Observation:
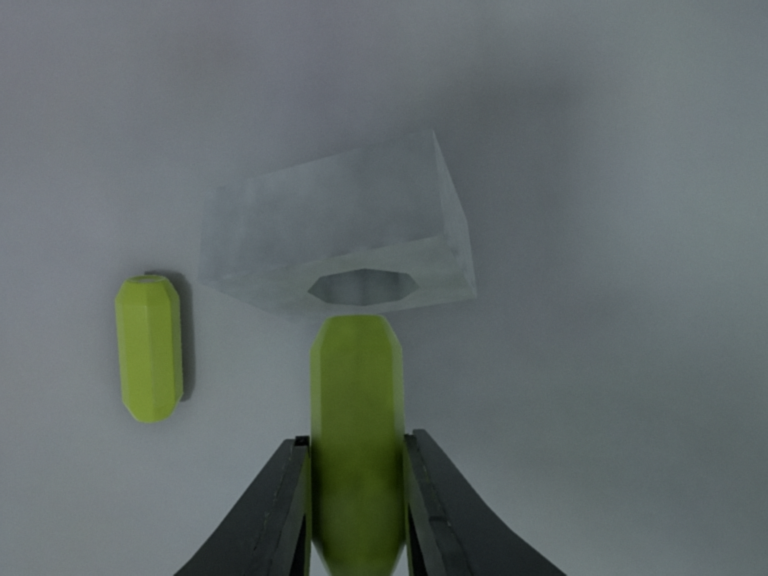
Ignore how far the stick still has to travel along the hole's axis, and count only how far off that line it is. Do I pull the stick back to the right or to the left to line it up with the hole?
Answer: right
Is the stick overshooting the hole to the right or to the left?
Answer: left
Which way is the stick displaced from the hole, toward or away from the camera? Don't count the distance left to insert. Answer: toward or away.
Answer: away
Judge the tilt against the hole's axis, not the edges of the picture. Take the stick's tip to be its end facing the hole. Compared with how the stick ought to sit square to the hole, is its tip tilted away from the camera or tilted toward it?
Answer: Toward it
